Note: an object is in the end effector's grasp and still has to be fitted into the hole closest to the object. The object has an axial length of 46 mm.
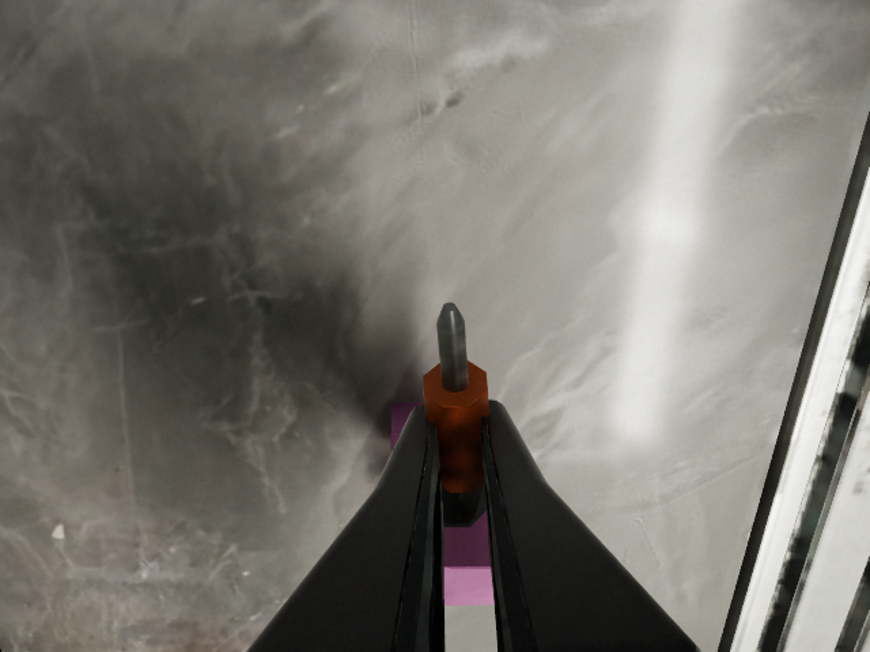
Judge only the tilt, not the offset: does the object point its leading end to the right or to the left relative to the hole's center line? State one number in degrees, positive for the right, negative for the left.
+9

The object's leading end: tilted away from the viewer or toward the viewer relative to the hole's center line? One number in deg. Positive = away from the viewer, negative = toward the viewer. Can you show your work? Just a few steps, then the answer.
Leading end at [461, 469]
30 mm back along its center line: [454, 369]
If it were straight, that would be at [474, 404]
The difference has a component of 33.5 px away from the viewer
At about 4.89 px/mm, that's 33.5 / 4.89 = 6.9 mm
Its tail end leans asin(6.9 / 30) = 13° that way, so its leading end points toward the viewer
So: -13

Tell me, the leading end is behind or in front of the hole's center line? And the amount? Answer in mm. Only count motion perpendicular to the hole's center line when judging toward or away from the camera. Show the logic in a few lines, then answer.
Leading end at [461, 469], hole at [454, 493]
Gap along the axis ≈ 20.2 mm
Pushed straight in, it lands at [455, 504]
Its miss has a component of 9.9 px toward the viewer
Scale that way ≈ 4.19 px/mm
Offset = 9.9 / 4.19 = 2.4 mm
So: in front, 2.4 mm
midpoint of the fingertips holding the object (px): [459, 434]
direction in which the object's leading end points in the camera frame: [0.07, 0.72, 0.69]
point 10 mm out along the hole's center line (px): [457, 477]
